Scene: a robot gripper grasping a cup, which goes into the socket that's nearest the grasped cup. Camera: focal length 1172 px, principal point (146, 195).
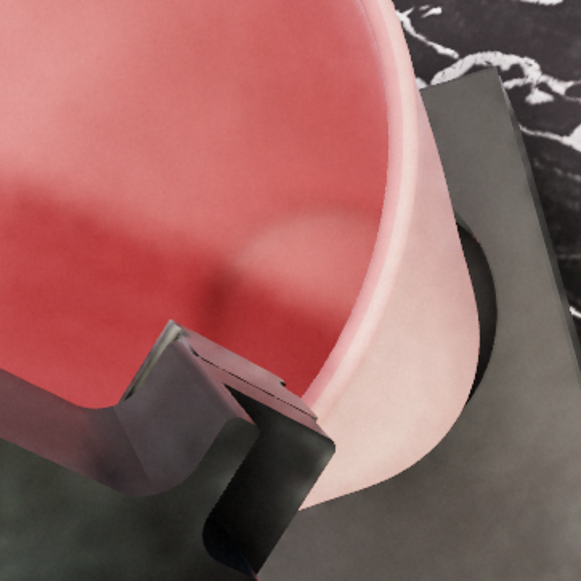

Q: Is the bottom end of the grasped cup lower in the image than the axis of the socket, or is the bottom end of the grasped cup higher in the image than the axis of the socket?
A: lower
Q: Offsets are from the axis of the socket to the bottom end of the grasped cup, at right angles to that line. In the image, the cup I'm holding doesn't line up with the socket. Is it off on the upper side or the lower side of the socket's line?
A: lower
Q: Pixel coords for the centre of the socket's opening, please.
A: (343, 312)
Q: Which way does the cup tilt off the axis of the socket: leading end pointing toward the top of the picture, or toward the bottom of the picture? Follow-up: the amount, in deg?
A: 0°
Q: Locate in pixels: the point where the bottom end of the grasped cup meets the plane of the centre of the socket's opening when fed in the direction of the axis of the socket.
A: (355, 353)
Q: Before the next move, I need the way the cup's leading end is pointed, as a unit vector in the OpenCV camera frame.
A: [0.40, 0.26, 0.88]
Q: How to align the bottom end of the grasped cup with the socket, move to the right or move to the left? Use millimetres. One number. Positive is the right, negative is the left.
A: -2.3
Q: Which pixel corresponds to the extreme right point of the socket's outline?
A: (496, 300)
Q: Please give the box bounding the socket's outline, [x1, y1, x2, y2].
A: [205, 169, 497, 464]
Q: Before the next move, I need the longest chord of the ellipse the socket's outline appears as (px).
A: 297 px
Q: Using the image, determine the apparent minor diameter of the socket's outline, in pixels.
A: 288 px
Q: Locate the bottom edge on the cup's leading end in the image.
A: (338, 488)
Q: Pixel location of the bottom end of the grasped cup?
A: (331, 339)
